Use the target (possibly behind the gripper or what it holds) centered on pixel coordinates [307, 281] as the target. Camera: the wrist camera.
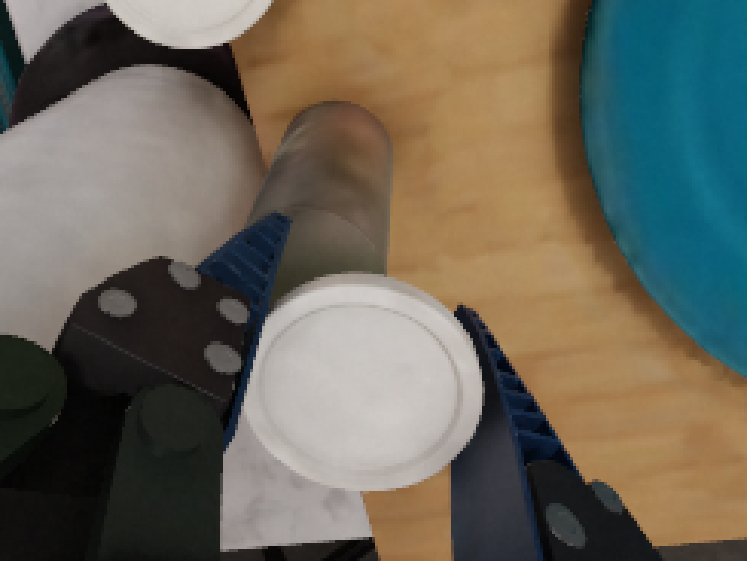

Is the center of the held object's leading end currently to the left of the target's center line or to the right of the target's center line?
right

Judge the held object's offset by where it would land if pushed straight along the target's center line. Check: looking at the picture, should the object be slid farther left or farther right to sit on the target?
Farther left

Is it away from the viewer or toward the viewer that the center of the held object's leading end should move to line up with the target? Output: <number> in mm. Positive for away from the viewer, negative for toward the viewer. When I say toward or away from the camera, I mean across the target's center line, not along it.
9.7

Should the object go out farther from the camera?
Yes

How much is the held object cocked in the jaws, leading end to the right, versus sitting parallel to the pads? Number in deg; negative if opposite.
0

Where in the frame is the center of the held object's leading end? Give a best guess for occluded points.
[360, 373]

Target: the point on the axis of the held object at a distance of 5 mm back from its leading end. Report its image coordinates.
[359, 394]

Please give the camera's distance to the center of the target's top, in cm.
16.9 cm

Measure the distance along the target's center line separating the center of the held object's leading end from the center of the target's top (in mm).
37.5 mm

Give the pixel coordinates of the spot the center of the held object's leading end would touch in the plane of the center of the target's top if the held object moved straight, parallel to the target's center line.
[371, 257]
